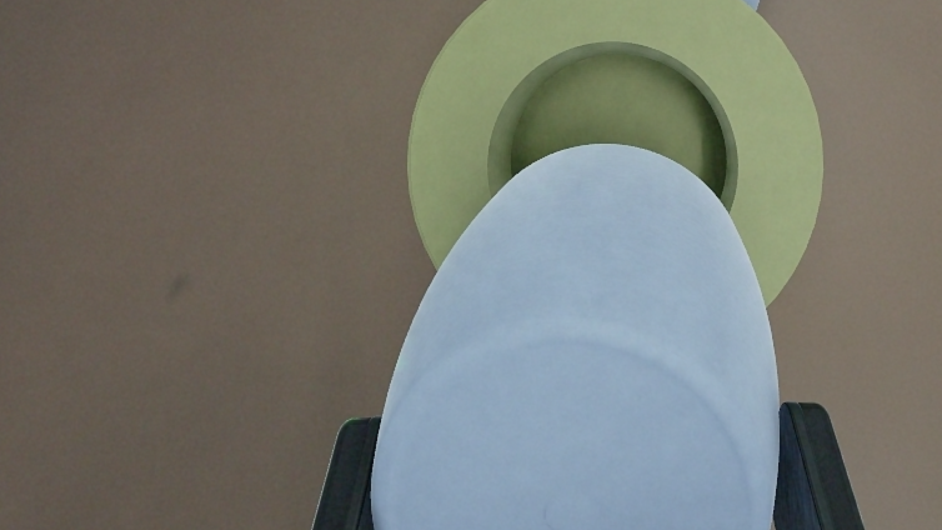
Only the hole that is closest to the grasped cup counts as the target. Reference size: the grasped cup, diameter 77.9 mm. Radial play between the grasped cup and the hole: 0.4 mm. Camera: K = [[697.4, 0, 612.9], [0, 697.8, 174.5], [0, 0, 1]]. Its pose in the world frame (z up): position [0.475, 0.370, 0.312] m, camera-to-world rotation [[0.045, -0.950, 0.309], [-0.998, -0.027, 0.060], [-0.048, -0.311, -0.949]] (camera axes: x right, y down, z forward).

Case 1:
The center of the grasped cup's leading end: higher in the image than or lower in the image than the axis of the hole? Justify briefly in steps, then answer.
Leading end at (605, 282), hole at (611, 168)
Gap along the axis ≈ 26.4 mm
Pushed straight in, it lands at (611, 264)
Its miss has a component of 95.9 px toward the bottom of the picture
Scale that way ≈ 3.16 px/mm
Offset = 95.9 / 3.16 = 30.3 mm
Answer: lower
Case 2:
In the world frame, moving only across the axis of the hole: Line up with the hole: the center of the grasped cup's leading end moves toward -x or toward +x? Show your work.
Move to the right ≈ -0.2 mm, along [0.02, -1.00, 0.01]
Move toward the bottom of the picture ≈ -30.4 mm, along [-0.93, -0.02, -0.37]
x: -0.2 × 0.02 + -30.4 × -0.93 = 28.3 mm
Answer: +x
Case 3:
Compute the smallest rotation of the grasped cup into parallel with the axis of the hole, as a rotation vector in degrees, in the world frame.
[-1, 4, -1]
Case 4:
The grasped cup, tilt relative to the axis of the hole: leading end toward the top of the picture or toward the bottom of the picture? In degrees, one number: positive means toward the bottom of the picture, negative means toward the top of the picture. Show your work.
Leading end at (605, 282)
50 mm back along its center line: (594, 352)
If it were straight, that would be at (588, 336)
The difference has a component of 16.4 px toward the bottom of the picture
At about 4.73 px/mm, that's 16.4 / 4.73 = 3.5 mm
Its rear end leans asin(3.5 / 50) = 4° that way, so its leading end points toward the top of the picture
Answer: -4
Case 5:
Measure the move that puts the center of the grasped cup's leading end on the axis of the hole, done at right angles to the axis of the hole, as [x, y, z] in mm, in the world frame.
[28.2, 0.9, 11.3]
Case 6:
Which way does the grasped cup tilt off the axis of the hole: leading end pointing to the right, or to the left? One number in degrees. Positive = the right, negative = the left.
-1
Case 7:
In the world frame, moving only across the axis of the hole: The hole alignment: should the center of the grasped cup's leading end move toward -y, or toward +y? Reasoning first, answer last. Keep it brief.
Move to the right ≈ -0.2 mm, along [0.02, -1.00, 0.01]
Move toward the bottom of the picture ≈ -30.4 mm, along [-0.93, -0.02, -0.37]
y: -0.2 × -1.0 + -30.4 × -0.02 = 0.8 mm
Answer: +y
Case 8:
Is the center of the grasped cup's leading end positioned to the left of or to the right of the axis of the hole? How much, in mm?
0.2 mm right
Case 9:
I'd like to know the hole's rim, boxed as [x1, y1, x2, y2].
[487, 42, 737, 291]
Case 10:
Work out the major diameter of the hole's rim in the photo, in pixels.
251
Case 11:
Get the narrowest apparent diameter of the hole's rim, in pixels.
249
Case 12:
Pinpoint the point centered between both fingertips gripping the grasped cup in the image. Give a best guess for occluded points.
(586, 411)
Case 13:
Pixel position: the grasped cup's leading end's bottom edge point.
(606, 414)
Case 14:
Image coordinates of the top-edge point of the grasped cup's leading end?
(605, 143)
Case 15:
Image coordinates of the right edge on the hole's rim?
(738, 169)
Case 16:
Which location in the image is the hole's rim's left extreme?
(487, 168)
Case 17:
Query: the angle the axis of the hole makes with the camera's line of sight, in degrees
5
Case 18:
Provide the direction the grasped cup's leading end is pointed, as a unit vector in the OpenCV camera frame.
[0.04, -0.14, 0.99]
